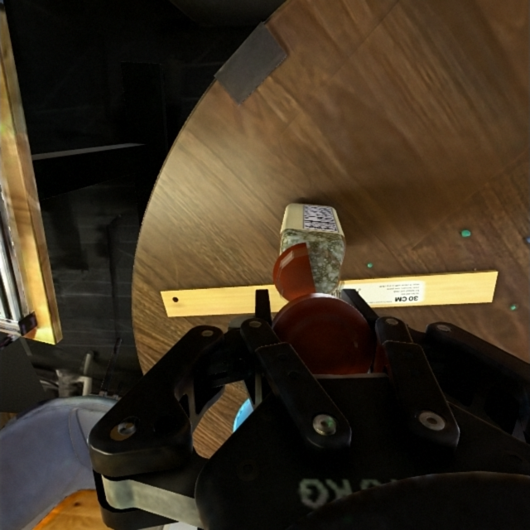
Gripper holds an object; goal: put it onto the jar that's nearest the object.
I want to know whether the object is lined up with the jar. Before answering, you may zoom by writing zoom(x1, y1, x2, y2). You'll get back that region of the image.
zoom(220, 230, 410, 420)
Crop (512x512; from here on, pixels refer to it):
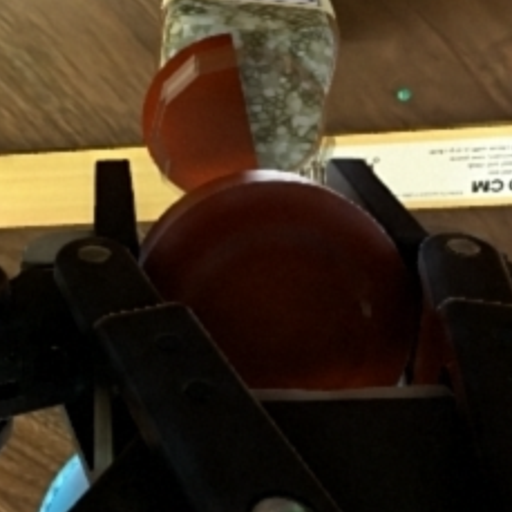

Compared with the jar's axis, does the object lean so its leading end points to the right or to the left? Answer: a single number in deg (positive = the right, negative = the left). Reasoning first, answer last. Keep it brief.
Leading end at [258, 301]
10 mm back along its center line: [271, 321]
If it were straight, that would be at [260, 342]
The difference has a component of 11.7 px to the right
At about 6.49 px/mm, that's 11.7 / 6.49 = 1.8 mm
Its tail end leans asin(1.8 / 10) = 10° that way, so its leading end points to the left
So: -10

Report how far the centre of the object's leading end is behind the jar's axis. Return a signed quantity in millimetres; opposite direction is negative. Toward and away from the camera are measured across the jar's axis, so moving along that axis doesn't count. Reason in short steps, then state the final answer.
Leading end at [258, 301], jar at [241, 143]
Gap along the axis ≈ 43.4 mm
Pushed straight on, it lands at [251, 170]
Its miss has a component of 27.6 px away from the viewer
Scale that way ≈ 4.12 px/mm
Offset = 27.6 / 4.12 = 6.7 mm
So: 6.7

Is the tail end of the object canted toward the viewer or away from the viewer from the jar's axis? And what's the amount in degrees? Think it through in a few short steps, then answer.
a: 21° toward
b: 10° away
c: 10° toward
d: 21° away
Leading end at [258, 301]
10 mm back along its center line: [271, 321]
If it were straight, that would be at [260, 342]
The difference has a component of 18.0 px toward the viewer
At about 5.05 px/mm, that's 18.0 / 5.05 = 3.6 mm
Its tail end leans asin(3.6 / 10) = 21° that way, so its leading end points away from the viewer
So: a

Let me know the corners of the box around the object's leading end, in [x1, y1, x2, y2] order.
[125, 169, 389, 430]

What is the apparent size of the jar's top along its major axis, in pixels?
184 px

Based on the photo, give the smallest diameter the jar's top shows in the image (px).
159 px

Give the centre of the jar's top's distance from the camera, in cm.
17.9 cm

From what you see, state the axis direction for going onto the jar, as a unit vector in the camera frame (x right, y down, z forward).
[0.11, -0.42, 0.90]

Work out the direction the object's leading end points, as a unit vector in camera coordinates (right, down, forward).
[-0.04, -0.06, 1.00]
